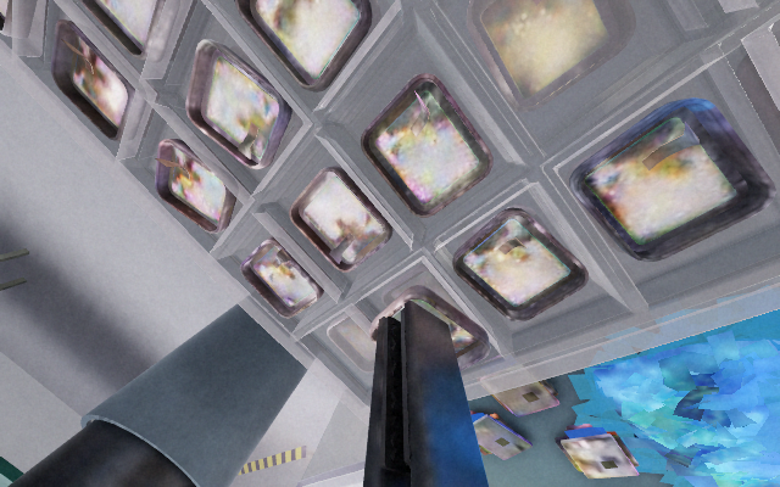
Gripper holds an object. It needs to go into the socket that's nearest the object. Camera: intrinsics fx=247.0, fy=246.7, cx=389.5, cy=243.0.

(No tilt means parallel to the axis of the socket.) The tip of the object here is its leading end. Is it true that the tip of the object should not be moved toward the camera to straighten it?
Yes

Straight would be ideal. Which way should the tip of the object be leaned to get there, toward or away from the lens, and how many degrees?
Away from the lens, 5.0°

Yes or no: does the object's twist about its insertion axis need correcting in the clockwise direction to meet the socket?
Yes

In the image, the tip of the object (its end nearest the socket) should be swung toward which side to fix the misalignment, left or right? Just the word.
right

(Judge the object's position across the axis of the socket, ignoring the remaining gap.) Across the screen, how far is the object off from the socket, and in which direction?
1.9 mm to the right

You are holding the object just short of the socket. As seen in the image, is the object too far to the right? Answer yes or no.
Yes

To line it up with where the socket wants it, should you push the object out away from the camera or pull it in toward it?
Push out

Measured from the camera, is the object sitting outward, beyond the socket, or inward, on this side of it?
Inward
